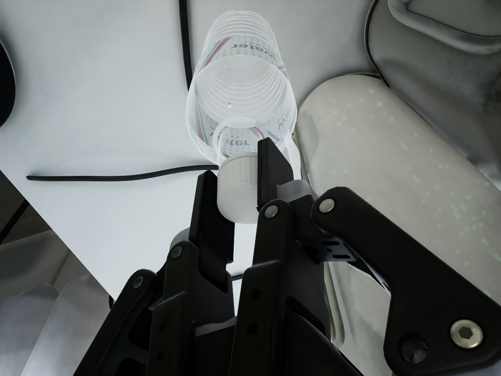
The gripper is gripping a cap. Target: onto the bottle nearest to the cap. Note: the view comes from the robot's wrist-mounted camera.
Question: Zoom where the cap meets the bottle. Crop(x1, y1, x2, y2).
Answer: crop(200, 110, 330, 240)
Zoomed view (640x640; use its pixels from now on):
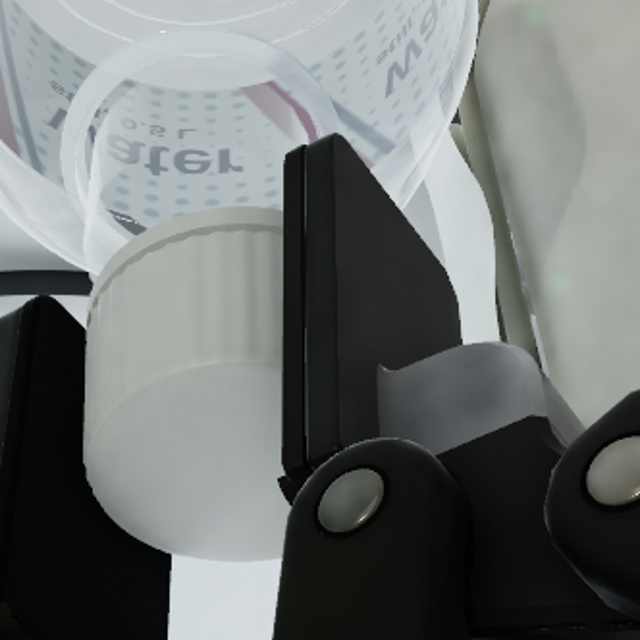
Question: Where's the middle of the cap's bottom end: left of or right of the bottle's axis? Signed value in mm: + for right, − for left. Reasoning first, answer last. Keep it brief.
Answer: Leading end at [238, 320], bottle at [200, 248]
Gap along the axis ≈ 8.7 mm
Pushed straight on, it lands at [236, 269]
Its miss has a component of 36.0 px right
Scale that way ≈ 10.6 px/mm
Offset = 36.0 / 10.6 = 3.4 mm
So: 3.4
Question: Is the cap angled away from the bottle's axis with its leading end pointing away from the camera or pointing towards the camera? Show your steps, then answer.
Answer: If it were straight, the cap would be seen about 34° from end-on
It's seen about 45° from end-on
Its rear end leans 45 - 34 = 11° away from the camera, so its leading end points towards the camera
So: Towards
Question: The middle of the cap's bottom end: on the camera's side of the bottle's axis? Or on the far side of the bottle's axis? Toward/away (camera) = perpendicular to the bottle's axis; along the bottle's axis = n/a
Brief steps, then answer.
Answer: Leading end at [238, 320], bottle at [200, 248]
Gap along the axis ≈ 8.7 mm
Pushed straight on, it lands at [236, 269]
Its miss has a component of 21.6 px away from the camera
Scale that way ≈ 9.01 px/mm
Offset = 21.6 / 9.01 = 2.4 mm
So: Far side
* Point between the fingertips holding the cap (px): [224, 298]
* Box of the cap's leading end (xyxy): [87, 206, 389, 421]
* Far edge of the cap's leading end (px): [238, 422]
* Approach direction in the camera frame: [-0.02, -0.59, 0.81]
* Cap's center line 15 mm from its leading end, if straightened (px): [241, 420]
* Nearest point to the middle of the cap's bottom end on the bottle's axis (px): [200, 299]
